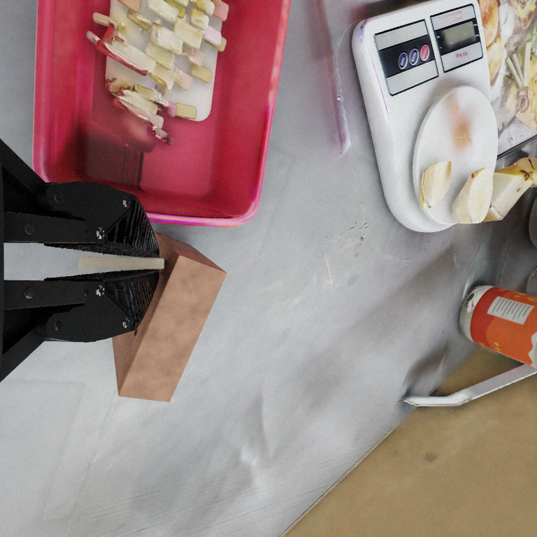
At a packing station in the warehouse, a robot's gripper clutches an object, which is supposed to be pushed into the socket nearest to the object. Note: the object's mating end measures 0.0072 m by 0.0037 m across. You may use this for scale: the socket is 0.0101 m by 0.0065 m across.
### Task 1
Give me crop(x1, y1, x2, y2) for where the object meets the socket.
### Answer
crop(100, 220, 200, 320)
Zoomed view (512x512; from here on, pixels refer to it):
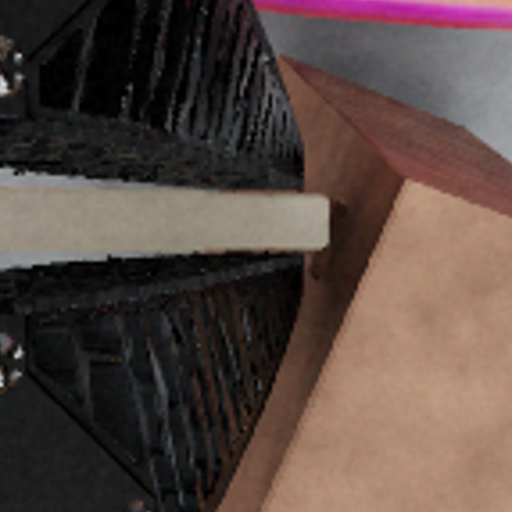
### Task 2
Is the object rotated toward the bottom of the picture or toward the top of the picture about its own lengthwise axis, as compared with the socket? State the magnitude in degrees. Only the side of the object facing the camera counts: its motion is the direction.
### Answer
Can't tell exactly from this view: probably between 20° up and 9° down. I'd look again from closer, or from another side.
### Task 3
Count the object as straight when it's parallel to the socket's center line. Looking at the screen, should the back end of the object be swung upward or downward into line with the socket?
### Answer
upward
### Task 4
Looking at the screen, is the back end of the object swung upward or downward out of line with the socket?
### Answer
downward
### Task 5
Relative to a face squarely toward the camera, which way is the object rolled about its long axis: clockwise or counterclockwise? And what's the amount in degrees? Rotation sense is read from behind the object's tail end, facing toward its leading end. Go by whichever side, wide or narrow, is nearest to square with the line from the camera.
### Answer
Hard to tell from this view: somewhere between 22° clockwise and 7° counterclockwise. I'd look again from closer, or from another side.
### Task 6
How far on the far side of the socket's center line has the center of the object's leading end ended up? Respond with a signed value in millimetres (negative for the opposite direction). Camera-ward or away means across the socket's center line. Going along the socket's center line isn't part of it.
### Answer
1
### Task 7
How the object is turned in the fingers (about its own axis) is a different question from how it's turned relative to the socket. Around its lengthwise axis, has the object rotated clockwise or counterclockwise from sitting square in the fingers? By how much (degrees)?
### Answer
Unclear from this view: somewhere between 12° clockwise and 17° counterclockwise. A closer look or another angle would help.
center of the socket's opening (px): (328,238)
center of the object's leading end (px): (326,221)
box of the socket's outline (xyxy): [309, 197, 348, 280]
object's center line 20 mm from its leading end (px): (151,220)
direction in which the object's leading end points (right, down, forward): [0.84, 0.00, 0.55]
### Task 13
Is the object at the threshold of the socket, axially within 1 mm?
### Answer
yes
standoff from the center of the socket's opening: 1 mm
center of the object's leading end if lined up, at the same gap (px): (321,236)
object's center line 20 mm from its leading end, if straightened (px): (161,164)
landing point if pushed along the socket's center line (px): (332,224)
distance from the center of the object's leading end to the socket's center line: 2 mm
